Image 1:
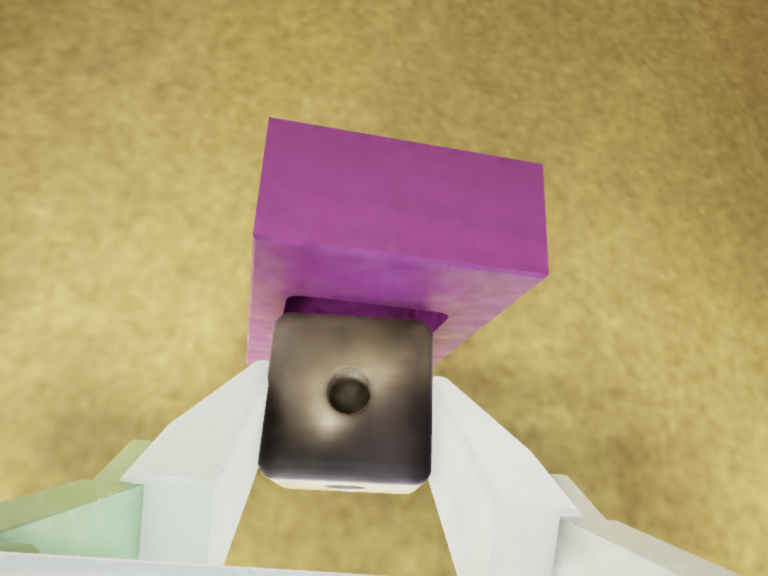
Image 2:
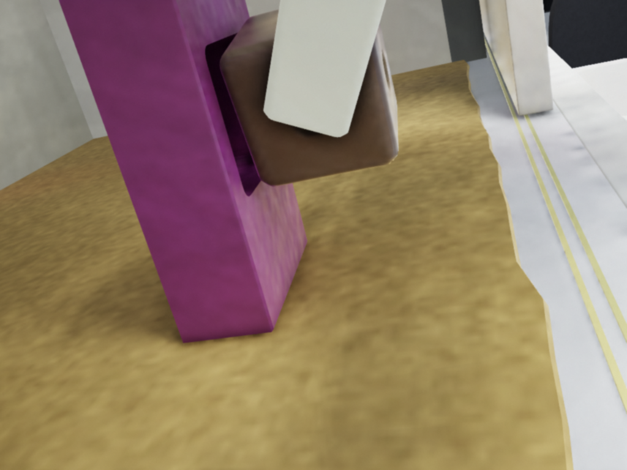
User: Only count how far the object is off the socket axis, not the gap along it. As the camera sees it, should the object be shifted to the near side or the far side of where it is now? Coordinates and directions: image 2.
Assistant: the far side
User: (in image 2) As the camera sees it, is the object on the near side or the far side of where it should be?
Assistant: the near side
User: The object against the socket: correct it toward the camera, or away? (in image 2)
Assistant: away
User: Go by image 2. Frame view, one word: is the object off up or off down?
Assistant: up
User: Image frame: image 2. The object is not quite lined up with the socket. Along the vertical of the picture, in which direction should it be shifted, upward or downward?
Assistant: Downward
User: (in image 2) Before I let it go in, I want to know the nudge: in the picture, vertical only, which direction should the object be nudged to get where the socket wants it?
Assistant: Down
